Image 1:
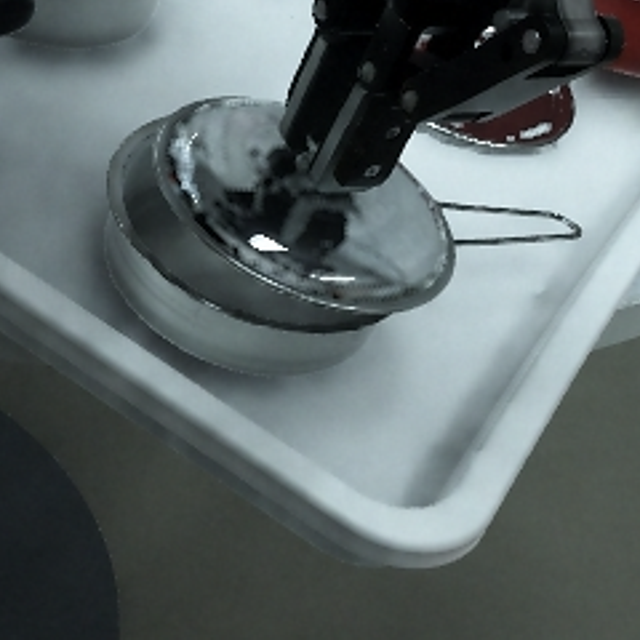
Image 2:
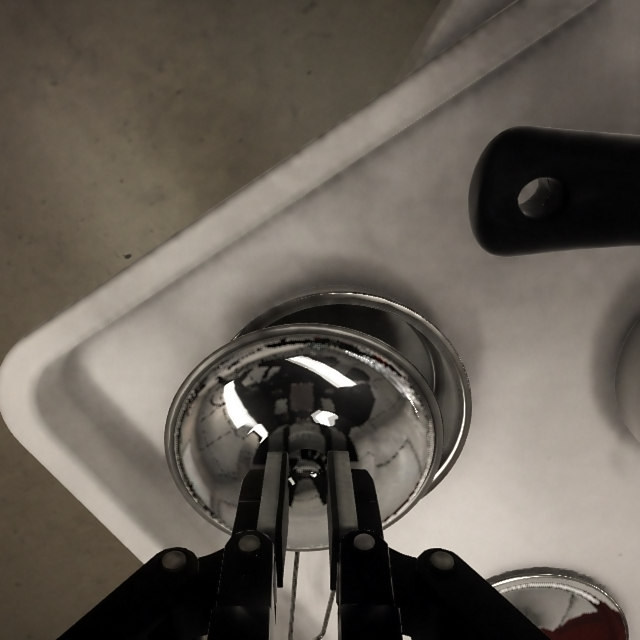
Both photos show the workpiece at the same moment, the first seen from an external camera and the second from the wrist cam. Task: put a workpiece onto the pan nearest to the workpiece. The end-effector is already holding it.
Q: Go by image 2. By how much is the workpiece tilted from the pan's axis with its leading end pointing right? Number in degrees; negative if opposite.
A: 0
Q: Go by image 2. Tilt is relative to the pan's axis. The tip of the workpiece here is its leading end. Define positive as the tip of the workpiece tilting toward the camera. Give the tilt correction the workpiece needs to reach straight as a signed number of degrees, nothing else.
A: -4
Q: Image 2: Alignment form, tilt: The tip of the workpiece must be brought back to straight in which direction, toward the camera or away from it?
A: The tip must be brought back 4° away from the camera.
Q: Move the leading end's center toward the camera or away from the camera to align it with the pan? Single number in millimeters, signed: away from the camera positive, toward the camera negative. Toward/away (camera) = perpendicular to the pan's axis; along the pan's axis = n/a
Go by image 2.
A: -0.5
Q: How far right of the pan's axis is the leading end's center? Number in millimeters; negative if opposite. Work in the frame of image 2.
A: -12.3
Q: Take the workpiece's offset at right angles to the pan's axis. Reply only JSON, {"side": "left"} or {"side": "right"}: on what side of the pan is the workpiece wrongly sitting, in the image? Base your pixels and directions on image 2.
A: {"side": "left"}
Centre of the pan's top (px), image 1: (266, 214)
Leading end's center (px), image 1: (305, 202)
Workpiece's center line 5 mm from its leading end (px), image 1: (311, 189)
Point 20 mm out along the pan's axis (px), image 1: (287, 163)
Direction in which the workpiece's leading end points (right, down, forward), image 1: [-0.38, 0.78, 0.49]
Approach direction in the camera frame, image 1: [-0.32, 0.77, 0.54]
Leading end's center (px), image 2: (305, 445)
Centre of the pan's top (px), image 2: (338, 418)
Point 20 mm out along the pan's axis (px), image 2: (341, 449)
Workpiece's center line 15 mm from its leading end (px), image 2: (306, 474)
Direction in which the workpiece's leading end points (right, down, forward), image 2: [-0.04, -0.44, 0.90]
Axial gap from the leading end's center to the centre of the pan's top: 15.6 mm
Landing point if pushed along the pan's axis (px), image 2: (305, 422)
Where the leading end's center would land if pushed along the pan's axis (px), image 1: (287, 241)
